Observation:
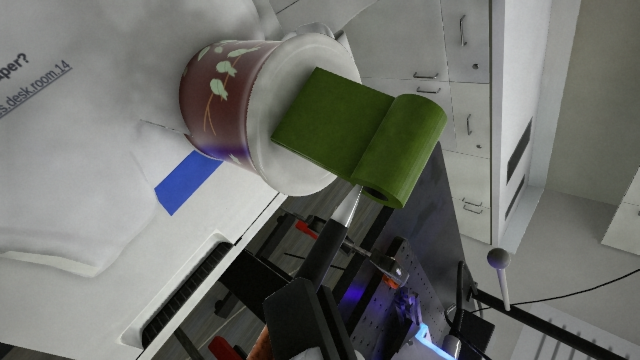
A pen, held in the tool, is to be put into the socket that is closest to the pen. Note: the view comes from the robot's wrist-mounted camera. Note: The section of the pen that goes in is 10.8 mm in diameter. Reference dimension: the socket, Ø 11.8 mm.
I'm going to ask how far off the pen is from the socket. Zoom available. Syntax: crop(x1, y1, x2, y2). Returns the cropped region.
crop(300, 150, 430, 280)
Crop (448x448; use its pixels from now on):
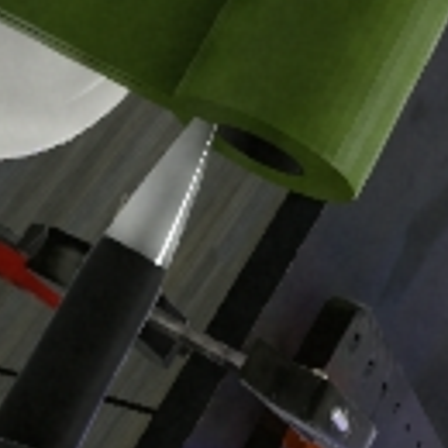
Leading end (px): [206, 123]
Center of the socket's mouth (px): [259, 150]
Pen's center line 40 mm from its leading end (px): [52, 400]
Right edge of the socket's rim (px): [299, 172]
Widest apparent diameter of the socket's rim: 89 px
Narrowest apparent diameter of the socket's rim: 22 px
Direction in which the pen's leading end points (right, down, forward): [0.50, -0.86, 0.13]
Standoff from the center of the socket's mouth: 1.7 mm
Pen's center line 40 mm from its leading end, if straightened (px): [51, 401]
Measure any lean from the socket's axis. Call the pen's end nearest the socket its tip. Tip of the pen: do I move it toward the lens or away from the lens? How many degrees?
Away from the lens, 4°
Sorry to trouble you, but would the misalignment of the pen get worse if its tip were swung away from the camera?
No
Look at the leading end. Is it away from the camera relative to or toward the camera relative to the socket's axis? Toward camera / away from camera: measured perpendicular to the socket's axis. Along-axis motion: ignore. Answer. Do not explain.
Toward
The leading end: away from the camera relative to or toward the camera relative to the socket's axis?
Toward
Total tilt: 4 degrees
